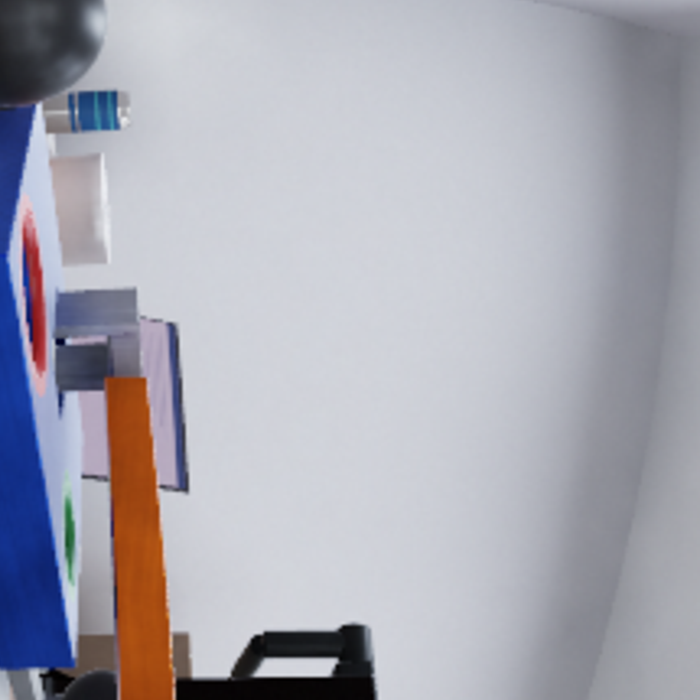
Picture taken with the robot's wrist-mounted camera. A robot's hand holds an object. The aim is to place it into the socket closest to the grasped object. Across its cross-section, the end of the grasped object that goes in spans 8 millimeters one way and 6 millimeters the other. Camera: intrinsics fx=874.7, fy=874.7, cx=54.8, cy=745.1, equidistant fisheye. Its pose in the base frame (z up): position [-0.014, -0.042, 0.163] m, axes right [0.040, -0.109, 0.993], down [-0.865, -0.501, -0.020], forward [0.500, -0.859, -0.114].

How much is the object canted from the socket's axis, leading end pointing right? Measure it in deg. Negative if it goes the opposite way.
-2

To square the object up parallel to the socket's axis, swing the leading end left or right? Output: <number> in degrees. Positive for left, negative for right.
-2

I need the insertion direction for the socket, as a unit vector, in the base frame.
[1.00, 0.00, 0.00]

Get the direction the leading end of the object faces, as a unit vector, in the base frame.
[0.98, 0.21, -0.02]

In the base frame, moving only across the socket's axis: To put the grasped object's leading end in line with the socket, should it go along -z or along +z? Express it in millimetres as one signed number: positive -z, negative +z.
8.7

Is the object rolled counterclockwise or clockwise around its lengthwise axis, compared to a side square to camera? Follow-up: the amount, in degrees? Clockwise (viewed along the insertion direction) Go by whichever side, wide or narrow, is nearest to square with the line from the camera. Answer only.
clockwise, 4 degrees

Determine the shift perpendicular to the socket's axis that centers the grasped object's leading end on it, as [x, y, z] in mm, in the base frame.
[0.0, 2.8, -8.7]

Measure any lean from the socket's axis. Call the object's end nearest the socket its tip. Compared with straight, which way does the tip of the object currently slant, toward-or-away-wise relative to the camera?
Toward the camera
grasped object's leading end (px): (125, 384)
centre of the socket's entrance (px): (79, 359)
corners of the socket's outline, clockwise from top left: (47, 340), (106, 337), (110, 378), (52, 381)
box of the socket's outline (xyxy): [47, 337, 110, 381]
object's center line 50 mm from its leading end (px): (139, 615)
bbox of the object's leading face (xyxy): [104, 375, 146, 393]
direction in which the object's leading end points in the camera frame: [-0.01, -0.95, 0.31]
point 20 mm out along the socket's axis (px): (76, 422)
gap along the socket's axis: 5.2 mm
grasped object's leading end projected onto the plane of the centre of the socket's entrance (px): (124, 368)
